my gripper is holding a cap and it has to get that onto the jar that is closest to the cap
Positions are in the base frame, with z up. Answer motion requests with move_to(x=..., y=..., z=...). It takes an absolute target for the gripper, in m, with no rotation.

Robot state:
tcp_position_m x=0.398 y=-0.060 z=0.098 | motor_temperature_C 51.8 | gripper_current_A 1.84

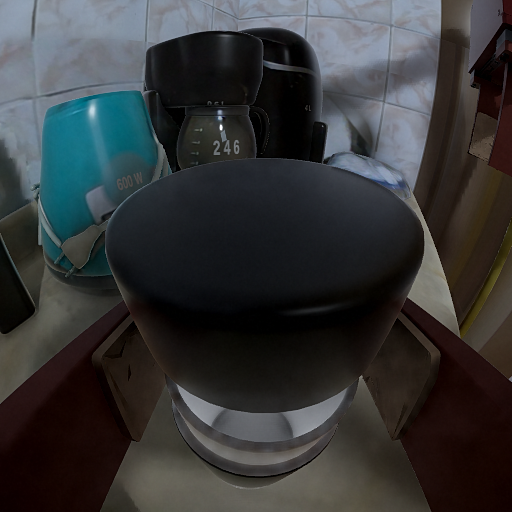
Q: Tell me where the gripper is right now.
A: x=0.398 y=-0.060 z=0.098

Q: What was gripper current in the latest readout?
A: 1.84 A

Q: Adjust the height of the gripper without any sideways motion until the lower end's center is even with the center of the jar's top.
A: move_to(x=0.398, y=-0.060, z=0.090)

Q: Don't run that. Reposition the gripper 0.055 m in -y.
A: move_to(x=0.398, y=-0.115, z=0.098)
